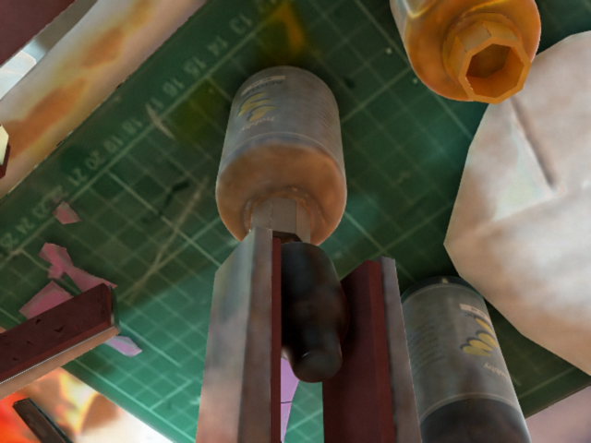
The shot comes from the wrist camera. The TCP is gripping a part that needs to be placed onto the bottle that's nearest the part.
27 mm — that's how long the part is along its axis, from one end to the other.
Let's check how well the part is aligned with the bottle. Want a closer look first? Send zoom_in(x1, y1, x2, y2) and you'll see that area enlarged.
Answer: zoom_in(190, 200, 380, 390)
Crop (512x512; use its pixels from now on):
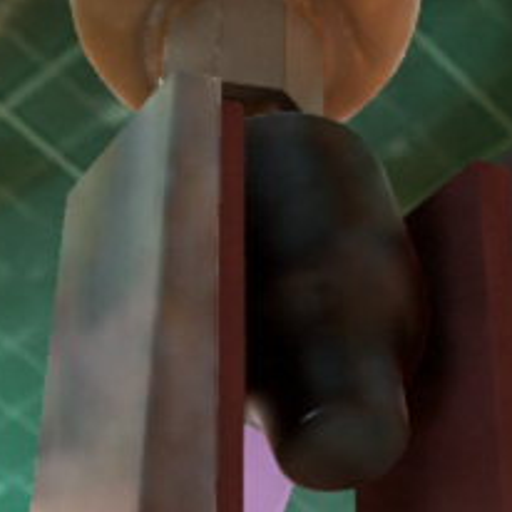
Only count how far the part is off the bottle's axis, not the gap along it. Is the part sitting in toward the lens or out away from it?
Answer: out
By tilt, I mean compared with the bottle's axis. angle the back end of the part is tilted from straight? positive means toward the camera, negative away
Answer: -3°
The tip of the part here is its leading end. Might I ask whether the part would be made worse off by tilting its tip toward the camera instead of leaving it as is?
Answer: Yes
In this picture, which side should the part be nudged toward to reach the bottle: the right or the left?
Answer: It should be nudged toward the left.
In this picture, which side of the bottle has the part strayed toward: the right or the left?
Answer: It has strayed toward the right.
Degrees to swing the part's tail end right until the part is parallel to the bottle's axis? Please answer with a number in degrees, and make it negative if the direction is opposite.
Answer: -12
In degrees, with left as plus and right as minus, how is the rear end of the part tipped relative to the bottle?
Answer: -12°
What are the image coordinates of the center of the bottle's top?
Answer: [236, 152]
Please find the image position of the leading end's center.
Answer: [270, 202]
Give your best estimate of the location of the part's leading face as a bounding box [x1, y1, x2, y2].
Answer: [153, 108, 384, 289]
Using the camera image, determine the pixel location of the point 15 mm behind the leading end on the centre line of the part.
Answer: [308, 330]
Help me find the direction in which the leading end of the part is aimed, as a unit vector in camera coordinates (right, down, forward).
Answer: [-0.20, -0.58, 0.79]
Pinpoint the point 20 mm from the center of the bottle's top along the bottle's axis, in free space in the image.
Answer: [228, 311]
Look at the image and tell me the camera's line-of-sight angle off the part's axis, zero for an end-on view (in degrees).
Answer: 42
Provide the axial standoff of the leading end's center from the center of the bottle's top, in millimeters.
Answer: 4.9
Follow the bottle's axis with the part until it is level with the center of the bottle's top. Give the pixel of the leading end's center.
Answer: [271, 166]
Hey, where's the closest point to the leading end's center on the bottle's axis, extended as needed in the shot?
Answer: [234, 188]
